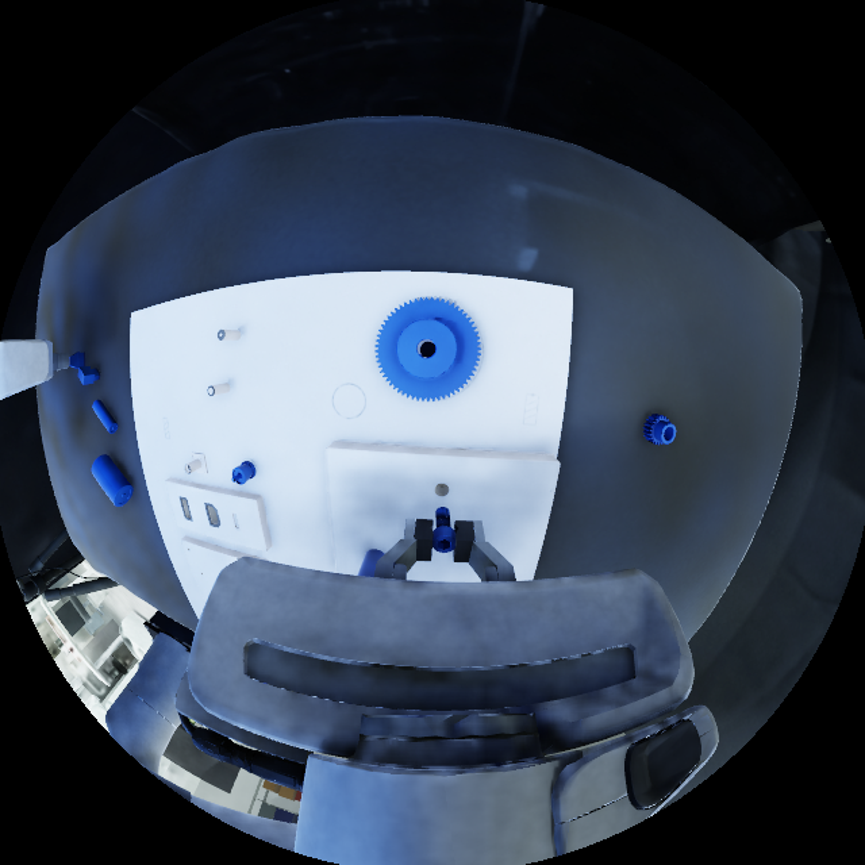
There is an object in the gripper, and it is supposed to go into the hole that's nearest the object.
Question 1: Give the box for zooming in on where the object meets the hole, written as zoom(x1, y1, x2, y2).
zoom(360, 430, 500, 570)
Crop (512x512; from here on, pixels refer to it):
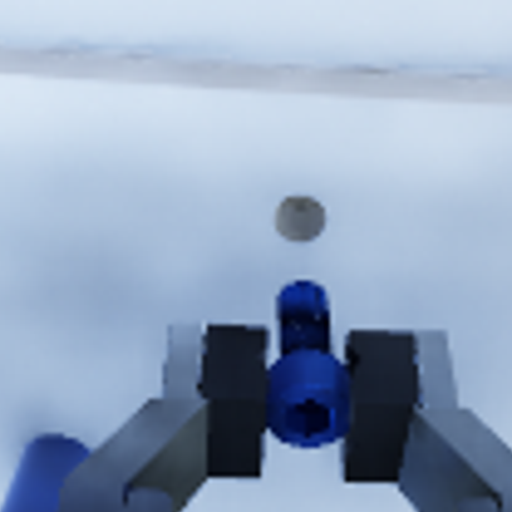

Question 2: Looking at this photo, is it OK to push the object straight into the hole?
No. Tilt the object's back end 10° to the near side, pivoting on its leading end. Move the object 0.72 cm to the near side. Then guide it straight in.
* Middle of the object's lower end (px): (302, 297)
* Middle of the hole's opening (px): (300, 219)
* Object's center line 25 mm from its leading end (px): (304, 403)
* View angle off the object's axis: 39°
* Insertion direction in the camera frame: [0.03, -0.24, 0.97]
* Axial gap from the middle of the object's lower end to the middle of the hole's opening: 1.49 cm
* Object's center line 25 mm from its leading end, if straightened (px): (301, 381)
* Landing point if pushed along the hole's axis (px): (302, 256)
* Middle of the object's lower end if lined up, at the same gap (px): (299, 258)
